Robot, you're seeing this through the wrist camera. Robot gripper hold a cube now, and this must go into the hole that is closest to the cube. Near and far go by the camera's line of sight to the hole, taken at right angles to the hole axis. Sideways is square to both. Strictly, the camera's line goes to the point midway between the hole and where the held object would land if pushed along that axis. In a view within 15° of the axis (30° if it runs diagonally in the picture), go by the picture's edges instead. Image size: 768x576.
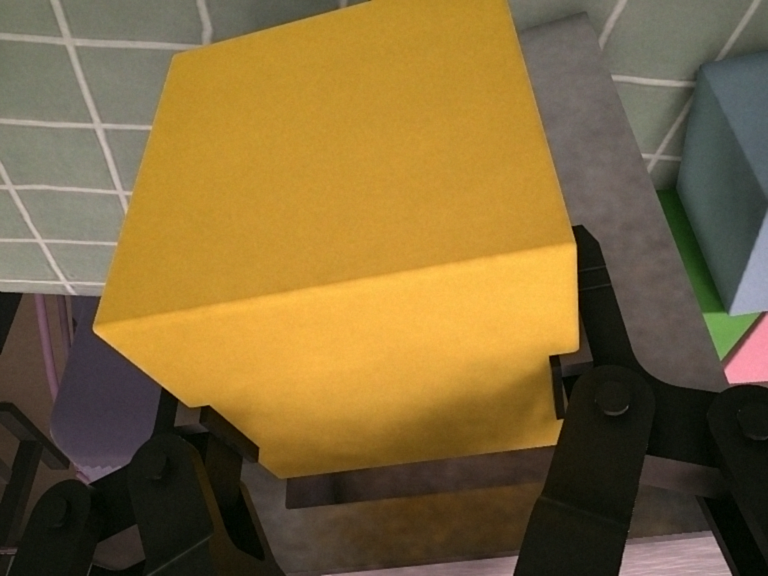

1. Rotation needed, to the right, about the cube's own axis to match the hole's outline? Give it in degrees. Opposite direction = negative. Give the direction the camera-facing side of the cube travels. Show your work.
Across its leading end, its midline runs from (286, 354) to (550, 307)
Matched to the hole, that would run from (286, 352) to (550, 309)
So it's rolled about 1° to the right
=> -1
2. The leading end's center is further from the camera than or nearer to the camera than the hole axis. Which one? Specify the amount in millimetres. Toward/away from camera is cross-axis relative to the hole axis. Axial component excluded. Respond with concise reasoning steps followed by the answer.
Leading end at (412, 332), hole at (421, 353)
Gap along the axis ≈ 4.3 mm
Pushed straight in, it lands at (417, 340)
Its miss has a component of 14.1 px further from the camera
Scale that way ≈ 3.24 px/mm
Offset = 14.1 / 3.24 = 4.4 mm
=> Further, 4.4 mm
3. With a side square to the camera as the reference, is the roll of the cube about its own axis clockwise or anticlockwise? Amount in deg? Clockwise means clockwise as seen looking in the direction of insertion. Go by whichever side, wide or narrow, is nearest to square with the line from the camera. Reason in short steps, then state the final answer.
Across its leading end, its midline runs from (286, 354) to (550, 307)
Square to the camera, that would run from (289, 386) to (536, 277)
So it's rolled about 16° clockwise
=> Clockwise, 16 degrees
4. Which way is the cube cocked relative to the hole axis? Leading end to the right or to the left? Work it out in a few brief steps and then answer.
Leading end at (412, 332)
50 mm back along its center line: (356, 204)
If it were straight, that would be at (343, 210)
The difference has a component of 14.5 px to the right
At about 5.07 px/mm, that's 14.5 / 5.07 = 2.9 mm
Its rear end leans asin(2.9 / 50) = 3° that way, so its leading end points to the left
=> Left
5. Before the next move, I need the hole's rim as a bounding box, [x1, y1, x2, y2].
[285, 218, 594, 514]
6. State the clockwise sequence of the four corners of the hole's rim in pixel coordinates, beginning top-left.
(299, 271), (535, 218), (594, 475), (285, 514)
